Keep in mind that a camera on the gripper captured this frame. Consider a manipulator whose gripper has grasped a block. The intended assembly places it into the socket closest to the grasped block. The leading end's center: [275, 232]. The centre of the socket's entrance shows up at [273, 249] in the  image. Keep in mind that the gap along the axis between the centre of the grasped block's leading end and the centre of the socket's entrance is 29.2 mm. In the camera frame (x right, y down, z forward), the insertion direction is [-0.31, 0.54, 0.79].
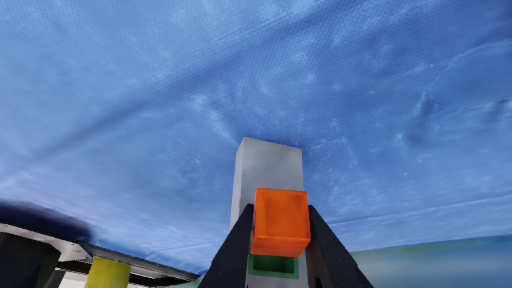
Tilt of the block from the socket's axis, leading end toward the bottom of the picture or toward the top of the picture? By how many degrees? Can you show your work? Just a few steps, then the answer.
Leading end at [275, 232]
20 mm back along its center line: [280, 216]
If it were straight, that would be at [289, 219]
The difference has a component of 2.6 px toward the top of the picture
At about 2.02 px/mm, that's 2.6 / 2.02 = 1.3 mm
Its tail end leans asin(1.3 / 20) = 4° that way, so its leading end points toward the bottom of the picture
Answer: 4° down
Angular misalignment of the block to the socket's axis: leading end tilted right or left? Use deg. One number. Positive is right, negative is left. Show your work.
Leading end at [275, 232]
20 mm back along its center line: [280, 216]
If it were straight, that would be at [289, 219]
The difference has a component of 8.4 px left
At about 1.94 px/mm, that's 8.4 / 1.94 = 4.3 mm
Its tail end leans asin(4.3 / 20) = 12° that way, so its leading end points right
Answer: 12
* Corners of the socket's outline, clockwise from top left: [254, 225], [292, 231], [294, 273], [252, 269]
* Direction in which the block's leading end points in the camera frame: [-0.09, 0.61, 0.78]
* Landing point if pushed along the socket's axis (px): [258, 246]
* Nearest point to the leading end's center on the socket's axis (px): [293, 235]
